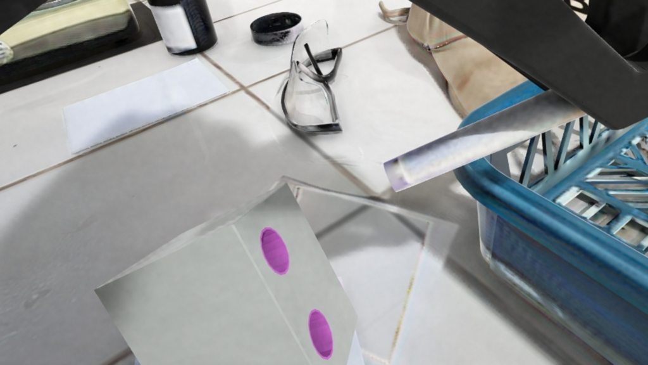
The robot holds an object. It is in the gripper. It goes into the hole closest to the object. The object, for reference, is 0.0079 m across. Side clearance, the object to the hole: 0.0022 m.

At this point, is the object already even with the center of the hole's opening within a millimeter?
No

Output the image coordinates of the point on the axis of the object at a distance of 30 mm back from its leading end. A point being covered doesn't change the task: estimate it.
(515, 124)

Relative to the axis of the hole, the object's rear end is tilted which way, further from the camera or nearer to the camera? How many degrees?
Nearer, 0.2°

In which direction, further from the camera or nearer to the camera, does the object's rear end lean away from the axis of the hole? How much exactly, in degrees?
Nearer, 0.2°

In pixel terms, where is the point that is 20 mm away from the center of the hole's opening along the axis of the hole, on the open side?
(339, 222)

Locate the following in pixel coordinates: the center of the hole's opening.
(275, 250)

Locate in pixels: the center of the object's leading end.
(390, 177)

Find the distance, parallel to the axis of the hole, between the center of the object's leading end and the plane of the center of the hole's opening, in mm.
37 mm

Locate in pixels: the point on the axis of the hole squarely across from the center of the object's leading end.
(399, 197)

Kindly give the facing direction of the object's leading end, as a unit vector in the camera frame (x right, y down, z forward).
[-0.87, 0.39, 0.31]

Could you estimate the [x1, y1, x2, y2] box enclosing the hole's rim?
[261, 229, 287, 272]
